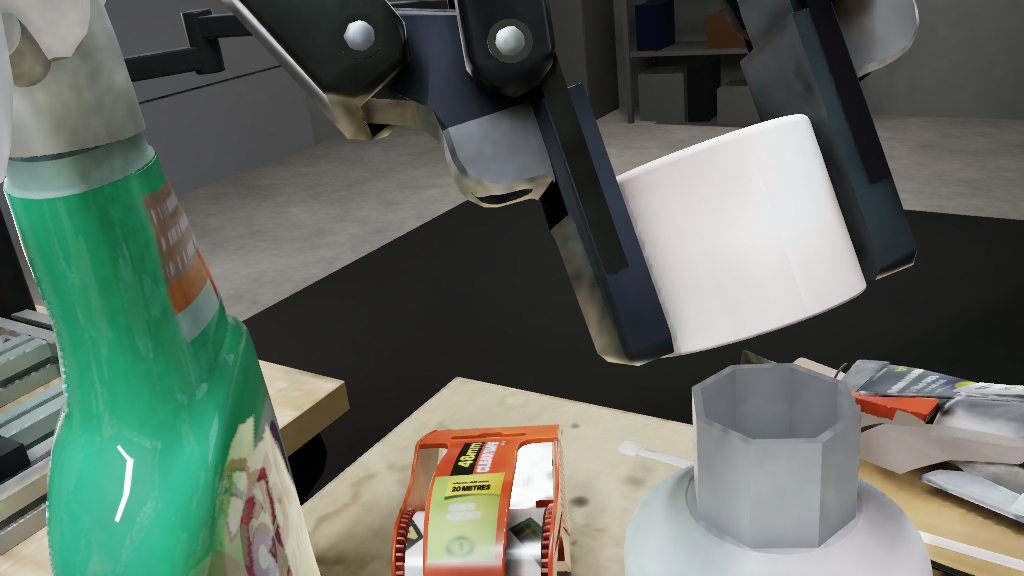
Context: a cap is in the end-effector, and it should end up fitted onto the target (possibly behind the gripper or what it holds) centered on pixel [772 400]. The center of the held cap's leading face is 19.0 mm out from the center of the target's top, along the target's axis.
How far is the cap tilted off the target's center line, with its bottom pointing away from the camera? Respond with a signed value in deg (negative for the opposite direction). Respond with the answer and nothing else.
-18
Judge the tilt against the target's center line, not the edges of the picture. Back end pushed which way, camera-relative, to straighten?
Toward the camera.
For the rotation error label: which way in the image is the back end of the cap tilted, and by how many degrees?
Left, 18°
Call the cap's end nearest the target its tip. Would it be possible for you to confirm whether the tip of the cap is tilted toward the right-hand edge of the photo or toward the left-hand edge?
It is tilted toward the right-hand edge.
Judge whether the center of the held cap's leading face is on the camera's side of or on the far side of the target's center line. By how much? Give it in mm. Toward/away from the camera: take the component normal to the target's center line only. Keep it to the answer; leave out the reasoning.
9.9 mm to the camera's side
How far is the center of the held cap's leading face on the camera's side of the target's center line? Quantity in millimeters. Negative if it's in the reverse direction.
9.9
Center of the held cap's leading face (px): [752, 321]
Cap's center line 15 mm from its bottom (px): [718, 223]
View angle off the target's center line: 59 deg
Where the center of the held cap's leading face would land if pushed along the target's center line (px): [752, 433]
